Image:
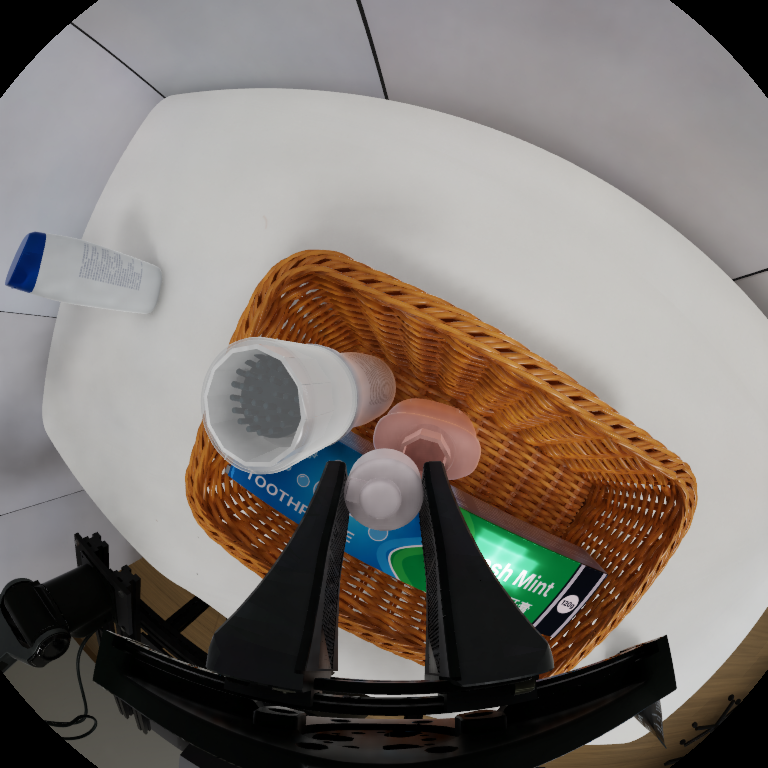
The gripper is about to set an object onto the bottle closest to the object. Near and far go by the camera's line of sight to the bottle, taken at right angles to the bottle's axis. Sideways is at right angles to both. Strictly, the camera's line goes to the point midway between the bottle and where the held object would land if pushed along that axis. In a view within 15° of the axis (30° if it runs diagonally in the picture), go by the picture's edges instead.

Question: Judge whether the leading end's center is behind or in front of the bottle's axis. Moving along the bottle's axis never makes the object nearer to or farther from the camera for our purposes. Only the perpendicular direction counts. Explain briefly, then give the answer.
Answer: Leading end at (384, 481), bottle at (423, 461)
Gap along the axis ≈ 6.6 mm
Pushed straight on, it lands at (388, 476)
Its miss has a component of 26.7 px away from the viewer
Scale that way ≈ 2.56 px/mm
Offset = 26.7 / 2.56 = 10.4 mm
So: Behind
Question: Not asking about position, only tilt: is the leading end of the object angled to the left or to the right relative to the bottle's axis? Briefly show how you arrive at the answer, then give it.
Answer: Leading end at (384, 481)
10 mm back along its center line: (384, 491)
If it were straight, that would be at (379, 491)
The difference has a component of 4.4 px to the right
At about 3.06 px/mm, that's 4.4 / 3.06 = 1.4 mm
Its rear end leans asin(1.4 / 10) = 8° that way, so its leading end points to the left
So: Left
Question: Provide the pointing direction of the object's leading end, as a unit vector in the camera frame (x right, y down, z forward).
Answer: [0.03, -0.05, 1.00]
